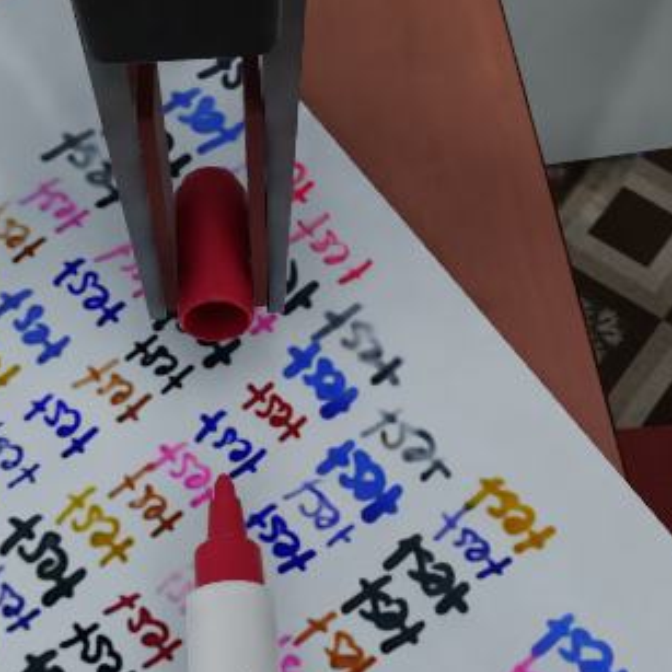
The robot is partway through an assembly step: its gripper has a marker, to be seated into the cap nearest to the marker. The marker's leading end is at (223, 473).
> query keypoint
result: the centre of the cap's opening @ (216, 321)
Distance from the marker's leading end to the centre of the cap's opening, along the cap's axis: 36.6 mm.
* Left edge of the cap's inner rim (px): (183, 322)
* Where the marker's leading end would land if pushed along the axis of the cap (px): (215, 309)
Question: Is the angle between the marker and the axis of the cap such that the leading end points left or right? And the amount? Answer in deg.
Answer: Left, 0.6°
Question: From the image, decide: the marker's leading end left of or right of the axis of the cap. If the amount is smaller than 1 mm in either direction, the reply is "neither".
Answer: neither
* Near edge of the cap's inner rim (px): (215, 301)
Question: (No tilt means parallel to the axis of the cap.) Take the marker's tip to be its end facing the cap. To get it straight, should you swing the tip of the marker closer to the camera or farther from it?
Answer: closer
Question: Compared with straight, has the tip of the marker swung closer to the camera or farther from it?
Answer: farther
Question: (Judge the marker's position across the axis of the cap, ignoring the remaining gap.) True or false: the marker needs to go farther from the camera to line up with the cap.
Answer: True
